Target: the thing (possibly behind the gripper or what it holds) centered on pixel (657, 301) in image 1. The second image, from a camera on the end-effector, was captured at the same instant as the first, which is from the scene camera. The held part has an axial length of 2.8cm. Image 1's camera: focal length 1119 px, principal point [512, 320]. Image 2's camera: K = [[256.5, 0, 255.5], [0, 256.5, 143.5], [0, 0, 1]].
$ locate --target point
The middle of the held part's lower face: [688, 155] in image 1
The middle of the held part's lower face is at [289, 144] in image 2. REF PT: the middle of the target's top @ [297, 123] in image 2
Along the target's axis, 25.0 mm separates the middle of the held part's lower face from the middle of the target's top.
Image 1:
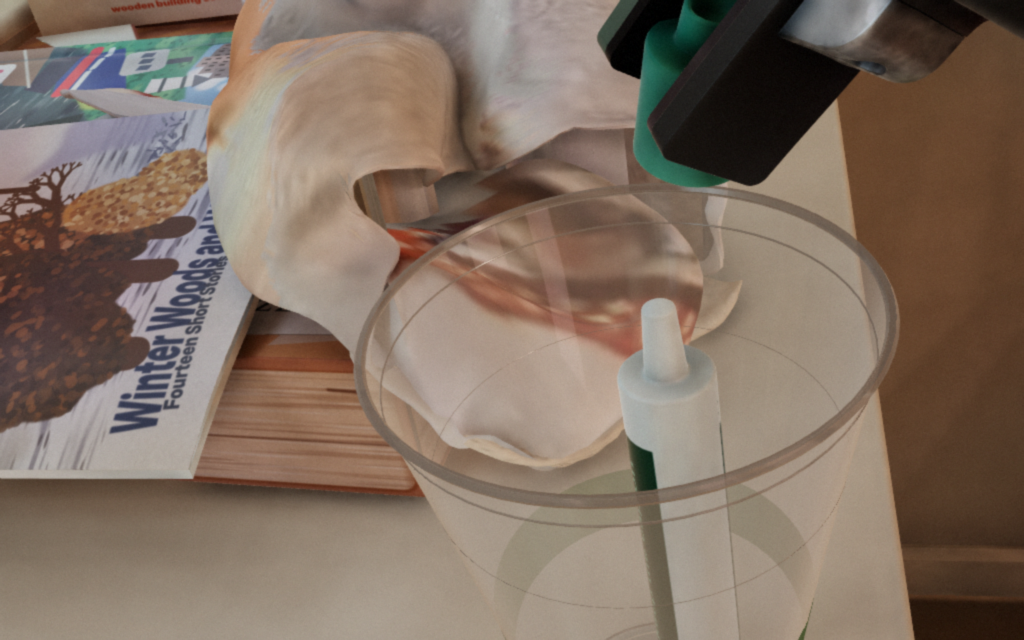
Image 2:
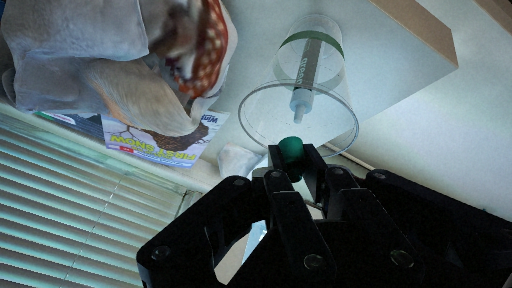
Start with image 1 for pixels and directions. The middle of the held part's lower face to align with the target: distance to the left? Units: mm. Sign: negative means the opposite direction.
+7.4
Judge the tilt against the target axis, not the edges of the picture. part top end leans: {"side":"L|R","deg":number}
{"side":"R","deg":12}
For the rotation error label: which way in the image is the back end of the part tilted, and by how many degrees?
Right, 12°
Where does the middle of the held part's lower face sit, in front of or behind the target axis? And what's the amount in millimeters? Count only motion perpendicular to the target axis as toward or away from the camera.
behind, 4.7 mm
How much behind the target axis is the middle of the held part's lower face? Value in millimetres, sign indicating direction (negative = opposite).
+4.7
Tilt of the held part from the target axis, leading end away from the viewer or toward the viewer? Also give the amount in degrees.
away, 12°
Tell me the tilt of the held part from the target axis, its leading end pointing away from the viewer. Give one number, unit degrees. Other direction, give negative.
+12
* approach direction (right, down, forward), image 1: [0.16, 0.81, 0.56]
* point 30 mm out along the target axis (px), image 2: [289, 156]
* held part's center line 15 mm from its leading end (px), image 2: [292, 162]
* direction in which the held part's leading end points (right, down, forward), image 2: [-0.01, -0.78, 0.62]
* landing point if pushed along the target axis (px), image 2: [296, 115]
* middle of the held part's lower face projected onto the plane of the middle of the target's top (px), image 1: [698, 282]
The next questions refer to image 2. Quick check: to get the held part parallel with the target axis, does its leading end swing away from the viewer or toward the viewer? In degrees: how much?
toward, 8°
